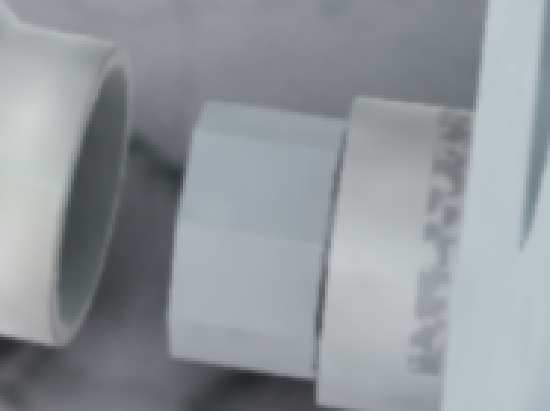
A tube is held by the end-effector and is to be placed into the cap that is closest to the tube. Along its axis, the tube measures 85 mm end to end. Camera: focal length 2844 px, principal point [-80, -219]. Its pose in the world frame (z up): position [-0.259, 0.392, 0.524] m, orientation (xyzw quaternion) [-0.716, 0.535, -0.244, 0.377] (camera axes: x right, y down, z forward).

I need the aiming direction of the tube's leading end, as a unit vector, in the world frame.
[-0.08, 1.00, 0.02]

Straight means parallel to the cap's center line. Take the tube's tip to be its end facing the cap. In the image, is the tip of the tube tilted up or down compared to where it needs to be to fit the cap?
down

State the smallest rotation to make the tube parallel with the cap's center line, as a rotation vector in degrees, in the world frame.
[0, 0, -5]

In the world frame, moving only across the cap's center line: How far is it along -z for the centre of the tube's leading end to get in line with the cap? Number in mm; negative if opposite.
-2

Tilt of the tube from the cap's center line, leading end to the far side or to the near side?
Near side

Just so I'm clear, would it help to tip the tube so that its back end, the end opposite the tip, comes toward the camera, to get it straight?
Yes
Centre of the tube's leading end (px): [188, 227]
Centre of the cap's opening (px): [93, 195]
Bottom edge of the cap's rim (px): [66, 329]
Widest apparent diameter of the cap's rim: 269 px
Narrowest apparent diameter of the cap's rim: 47 px
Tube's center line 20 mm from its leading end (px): [402, 259]
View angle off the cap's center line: 80°
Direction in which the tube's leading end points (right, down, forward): [-0.97, -0.12, 0.20]
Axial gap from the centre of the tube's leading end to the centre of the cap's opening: 9 mm
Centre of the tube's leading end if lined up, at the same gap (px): [188, 215]
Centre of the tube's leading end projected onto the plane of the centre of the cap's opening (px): [94, 207]
